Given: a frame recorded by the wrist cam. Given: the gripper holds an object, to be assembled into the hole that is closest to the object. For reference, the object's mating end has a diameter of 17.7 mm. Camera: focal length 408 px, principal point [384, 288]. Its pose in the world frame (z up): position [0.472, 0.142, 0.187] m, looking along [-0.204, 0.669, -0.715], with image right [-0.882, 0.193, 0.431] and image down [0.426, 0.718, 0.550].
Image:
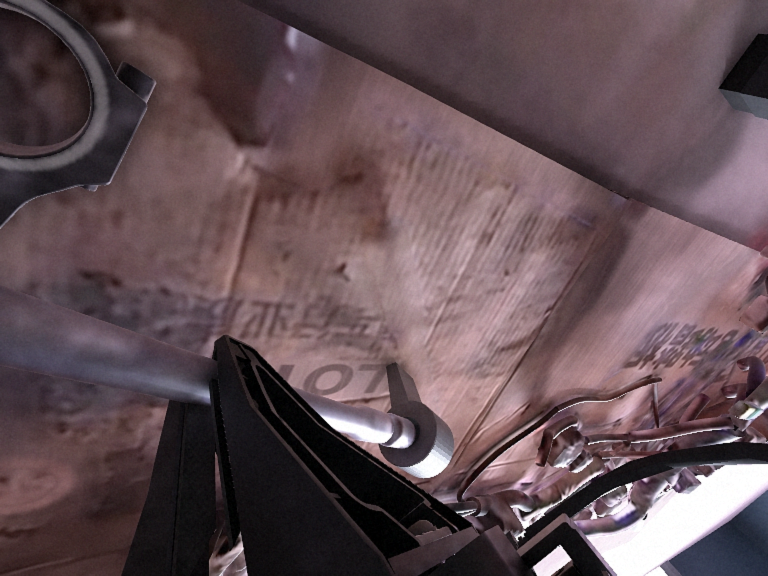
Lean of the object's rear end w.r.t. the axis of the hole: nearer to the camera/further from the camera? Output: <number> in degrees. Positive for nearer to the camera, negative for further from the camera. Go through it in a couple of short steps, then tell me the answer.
Leading end at [402, 433]
50 mm back along its center line: [372, 425]
If it were straight, that would be at [362, 405]
The difference has a component of 18.3 px nearer to the camera
At about 1.57 px/mm, that's 18.3 / 1.57 = 11.7 mm
Its rear end leans asin(11.7 / 50) = 14° that way, so its leading end points further from the camera
Answer: 14
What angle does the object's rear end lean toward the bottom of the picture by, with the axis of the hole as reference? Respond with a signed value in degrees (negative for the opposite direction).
6
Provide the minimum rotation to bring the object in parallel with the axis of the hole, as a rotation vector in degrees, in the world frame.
[14, 5, 0]
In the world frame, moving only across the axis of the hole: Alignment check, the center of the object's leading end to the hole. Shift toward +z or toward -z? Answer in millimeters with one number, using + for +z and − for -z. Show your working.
Move toward the bottom of the picture ≈ -2.0 mm, along [0.88, 0.29, 0.38]
Move further from the camera ≈ 0.1 mm, along [0.36, 0.12, -0.93]
z: -2.0 × 0.38 + 0.1 × -0.93 = -0.9 mm
Answer: -0.9
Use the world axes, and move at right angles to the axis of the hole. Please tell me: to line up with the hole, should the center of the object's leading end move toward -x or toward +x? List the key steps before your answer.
Move toward the bottom of the picture ≈ -2.0 mm, along [0.88, 0.29, 0.38]
Move further from the camera ≈ 0.1 mm, along [0.36, 0.12, -0.93]
x: -2.0 × 0.88 + 0.1 × 0.36 = -1.7 mm
Answer: -x
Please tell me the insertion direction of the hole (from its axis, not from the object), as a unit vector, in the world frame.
[-0.32, 0.95, 0.00]
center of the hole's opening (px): [406, 431]
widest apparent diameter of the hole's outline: 31 px
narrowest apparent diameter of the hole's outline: 26 px
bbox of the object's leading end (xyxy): [388, 418, 416, 448]
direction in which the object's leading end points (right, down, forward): [0.34, 0.39, 0.86]
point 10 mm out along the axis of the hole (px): [399, 427]
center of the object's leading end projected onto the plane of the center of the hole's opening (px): [404, 434]
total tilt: 15°
